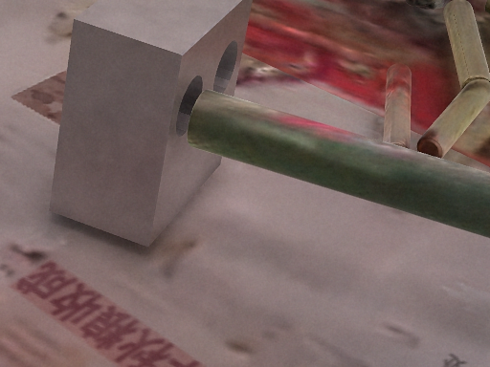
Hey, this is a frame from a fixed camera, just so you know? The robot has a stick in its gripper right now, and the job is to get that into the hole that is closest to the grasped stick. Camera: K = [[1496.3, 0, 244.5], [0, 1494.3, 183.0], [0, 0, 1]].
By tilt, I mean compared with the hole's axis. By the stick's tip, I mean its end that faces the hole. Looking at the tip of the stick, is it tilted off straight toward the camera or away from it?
Away
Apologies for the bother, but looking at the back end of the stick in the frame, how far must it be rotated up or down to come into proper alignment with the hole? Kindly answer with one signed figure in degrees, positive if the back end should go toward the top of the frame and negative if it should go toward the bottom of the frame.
-2°
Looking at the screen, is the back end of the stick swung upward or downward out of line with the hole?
upward
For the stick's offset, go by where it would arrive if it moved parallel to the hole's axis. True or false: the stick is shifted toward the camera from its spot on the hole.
True
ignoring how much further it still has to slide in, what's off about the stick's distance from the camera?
it's too close
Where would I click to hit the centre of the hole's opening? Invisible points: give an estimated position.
(189, 105)
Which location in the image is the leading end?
(198, 117)
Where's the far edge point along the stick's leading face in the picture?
(207, 120)
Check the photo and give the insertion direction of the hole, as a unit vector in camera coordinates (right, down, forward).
[-0.92, -0.32, 0.22]
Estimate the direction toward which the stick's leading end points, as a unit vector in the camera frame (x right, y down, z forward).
[-0.92, -0.29, 0.26]
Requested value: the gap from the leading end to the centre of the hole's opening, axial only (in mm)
5.9 mm
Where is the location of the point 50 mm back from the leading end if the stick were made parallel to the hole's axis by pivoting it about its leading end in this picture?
(326, 161)
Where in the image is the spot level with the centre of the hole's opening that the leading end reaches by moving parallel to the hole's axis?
(183, 112)
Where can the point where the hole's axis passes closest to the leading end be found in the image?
(204, 110)
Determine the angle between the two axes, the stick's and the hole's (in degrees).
3°
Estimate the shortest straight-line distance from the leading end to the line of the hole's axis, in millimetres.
5.1 mm
